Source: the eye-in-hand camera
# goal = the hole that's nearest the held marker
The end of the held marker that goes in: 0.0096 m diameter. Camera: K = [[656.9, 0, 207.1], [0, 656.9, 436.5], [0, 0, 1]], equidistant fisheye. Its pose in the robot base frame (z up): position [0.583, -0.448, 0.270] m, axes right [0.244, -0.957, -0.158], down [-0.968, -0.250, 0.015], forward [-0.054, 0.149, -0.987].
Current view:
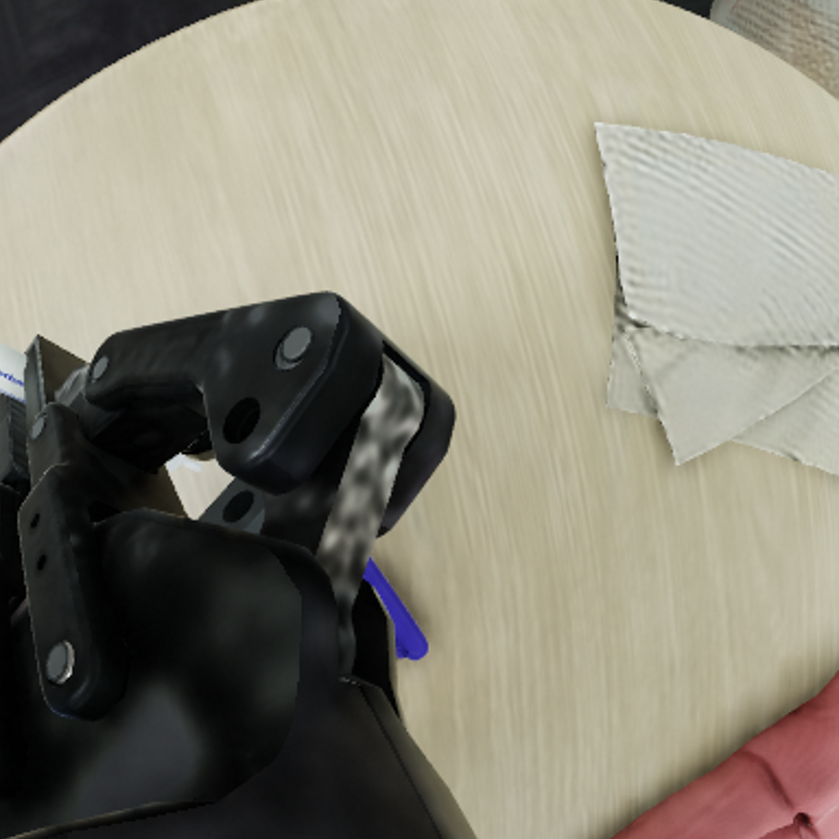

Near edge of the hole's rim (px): (246, 514)
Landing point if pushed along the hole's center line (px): (244, 509)
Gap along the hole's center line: 0.0202 m
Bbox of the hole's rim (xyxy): [222, 490, 254, 523]

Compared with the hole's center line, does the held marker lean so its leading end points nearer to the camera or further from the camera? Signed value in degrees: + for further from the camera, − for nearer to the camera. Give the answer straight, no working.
10

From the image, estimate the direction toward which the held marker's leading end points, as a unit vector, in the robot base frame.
[-0.24, -0.70, -0.68]

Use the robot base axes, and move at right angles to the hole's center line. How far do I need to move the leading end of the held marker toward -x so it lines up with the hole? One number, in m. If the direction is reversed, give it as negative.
0.0000
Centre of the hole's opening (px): (238, 506)
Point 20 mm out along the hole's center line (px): (196, 467)

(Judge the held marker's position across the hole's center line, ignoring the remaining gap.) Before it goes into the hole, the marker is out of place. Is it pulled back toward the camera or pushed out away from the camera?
Pulled back

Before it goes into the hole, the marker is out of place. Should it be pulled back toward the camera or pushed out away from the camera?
Pushed out

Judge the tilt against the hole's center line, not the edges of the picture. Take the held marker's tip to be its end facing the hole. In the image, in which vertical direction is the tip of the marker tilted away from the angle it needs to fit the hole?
Up

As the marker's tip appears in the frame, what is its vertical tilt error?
Tip tilted up
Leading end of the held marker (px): (201, 469)

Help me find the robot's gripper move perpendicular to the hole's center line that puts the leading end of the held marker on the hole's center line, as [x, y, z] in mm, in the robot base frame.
[0.0, 2.2, -3.1]
